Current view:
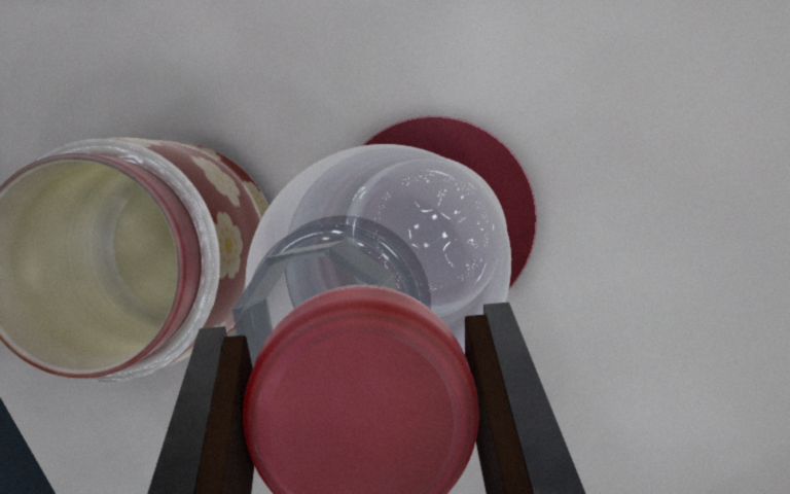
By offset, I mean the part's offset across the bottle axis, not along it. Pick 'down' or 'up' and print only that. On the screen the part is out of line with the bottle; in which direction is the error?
down

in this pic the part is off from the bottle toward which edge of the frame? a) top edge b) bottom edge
b

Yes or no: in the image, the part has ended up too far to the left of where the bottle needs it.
No

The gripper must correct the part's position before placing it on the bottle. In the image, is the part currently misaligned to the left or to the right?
To the right

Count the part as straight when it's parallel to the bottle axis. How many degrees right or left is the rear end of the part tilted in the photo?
9.9° right.
